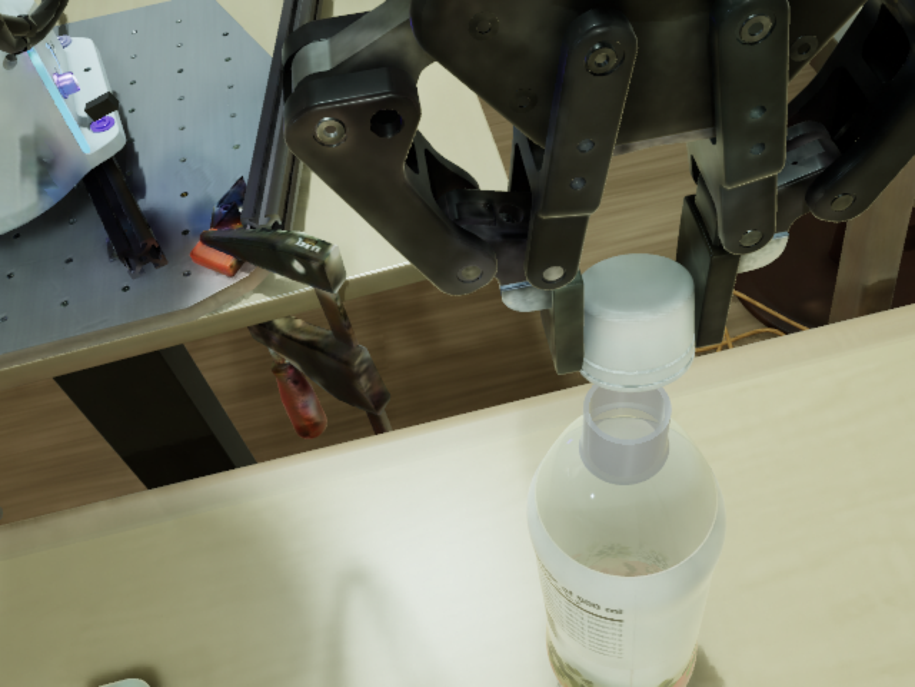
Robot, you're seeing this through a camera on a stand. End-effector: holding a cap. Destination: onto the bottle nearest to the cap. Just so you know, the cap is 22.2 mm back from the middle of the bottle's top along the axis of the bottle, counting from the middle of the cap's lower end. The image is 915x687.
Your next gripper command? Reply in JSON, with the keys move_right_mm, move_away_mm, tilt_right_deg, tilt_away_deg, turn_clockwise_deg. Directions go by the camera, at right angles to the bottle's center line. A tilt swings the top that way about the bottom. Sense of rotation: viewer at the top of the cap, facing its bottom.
{"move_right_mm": -1.3, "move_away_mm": -1.8, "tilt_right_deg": 4, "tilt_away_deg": -14, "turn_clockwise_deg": 0}
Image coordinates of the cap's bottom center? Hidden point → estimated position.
(634, 354)
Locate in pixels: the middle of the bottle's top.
(627, 406)
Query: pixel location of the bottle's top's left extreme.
(583, 404)
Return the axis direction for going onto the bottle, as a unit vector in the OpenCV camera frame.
[0.14, 0.62, 0.78]
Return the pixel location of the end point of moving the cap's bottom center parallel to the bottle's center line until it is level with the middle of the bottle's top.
(632, 401)
